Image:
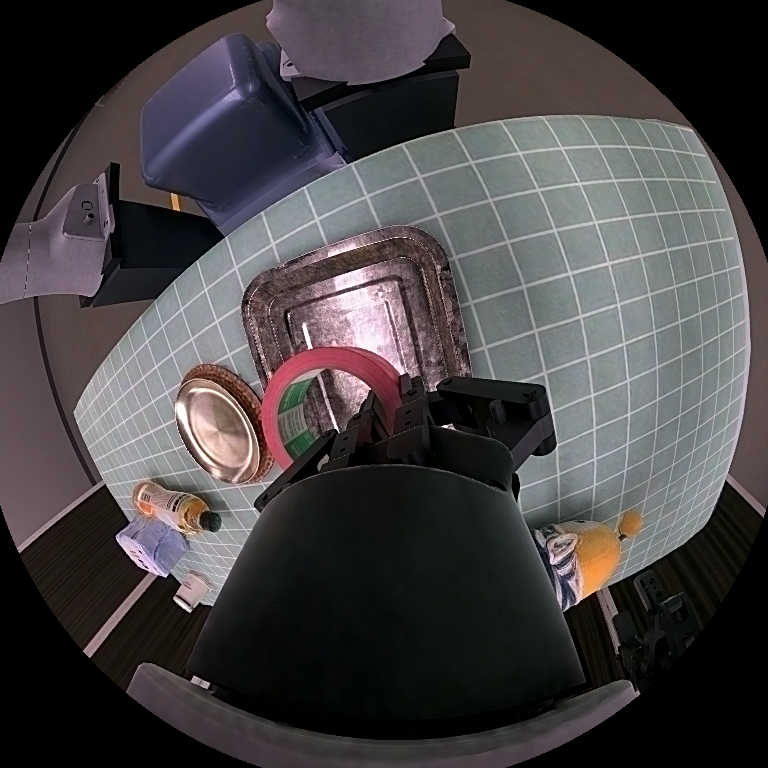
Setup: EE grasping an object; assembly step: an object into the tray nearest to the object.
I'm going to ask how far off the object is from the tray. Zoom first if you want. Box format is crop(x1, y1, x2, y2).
crop(170, 160, 620, 610)
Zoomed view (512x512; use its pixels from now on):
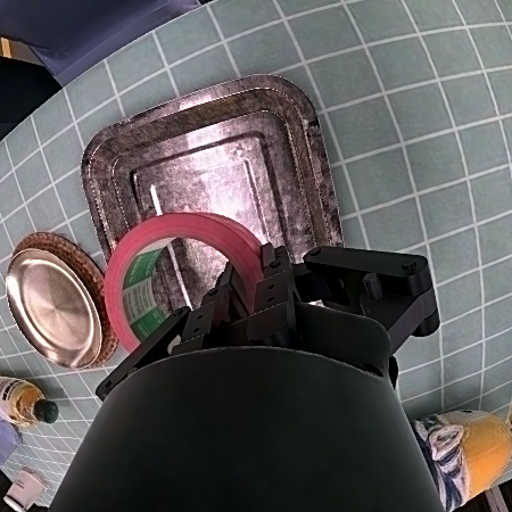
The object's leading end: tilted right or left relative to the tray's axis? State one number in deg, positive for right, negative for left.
0
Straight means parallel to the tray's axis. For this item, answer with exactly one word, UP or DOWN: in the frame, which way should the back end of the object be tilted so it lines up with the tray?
DOWN
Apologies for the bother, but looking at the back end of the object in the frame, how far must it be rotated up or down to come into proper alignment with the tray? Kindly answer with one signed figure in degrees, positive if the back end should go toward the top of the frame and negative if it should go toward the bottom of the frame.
-9°
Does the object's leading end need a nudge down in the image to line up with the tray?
no
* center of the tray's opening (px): [217, 270]
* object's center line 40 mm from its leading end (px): [183, 304]
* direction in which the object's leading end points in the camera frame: [0.15, -0.14, 0.98]
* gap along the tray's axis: 22.6 mm
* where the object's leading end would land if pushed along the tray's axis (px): [210, 275]
